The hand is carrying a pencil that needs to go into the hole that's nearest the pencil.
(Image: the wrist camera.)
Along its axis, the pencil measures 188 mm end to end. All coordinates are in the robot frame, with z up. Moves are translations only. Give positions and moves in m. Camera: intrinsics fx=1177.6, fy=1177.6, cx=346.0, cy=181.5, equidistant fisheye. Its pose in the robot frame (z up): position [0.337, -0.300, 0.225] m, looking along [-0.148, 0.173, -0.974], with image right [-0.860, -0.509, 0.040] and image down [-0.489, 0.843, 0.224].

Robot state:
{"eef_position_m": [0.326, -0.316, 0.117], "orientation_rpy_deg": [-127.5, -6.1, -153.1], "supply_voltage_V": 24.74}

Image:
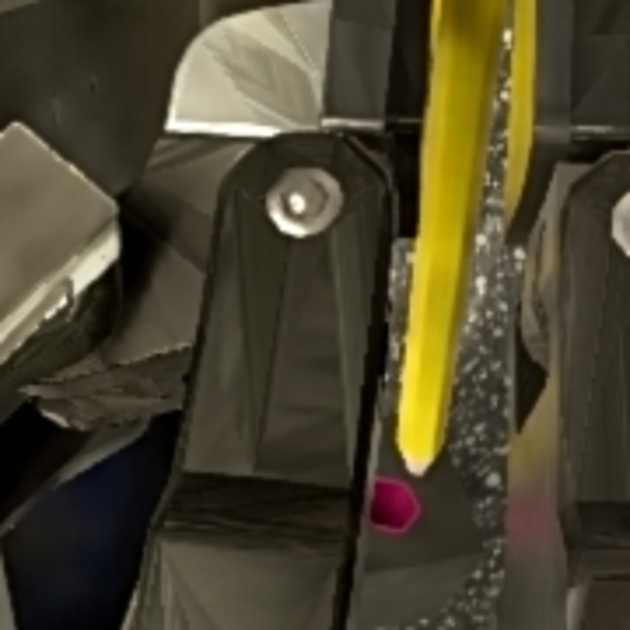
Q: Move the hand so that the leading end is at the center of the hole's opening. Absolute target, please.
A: [0.327, -0.309, 0.116]
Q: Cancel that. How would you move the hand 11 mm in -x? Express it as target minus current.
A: [-0.011, 0.000, 0.000]
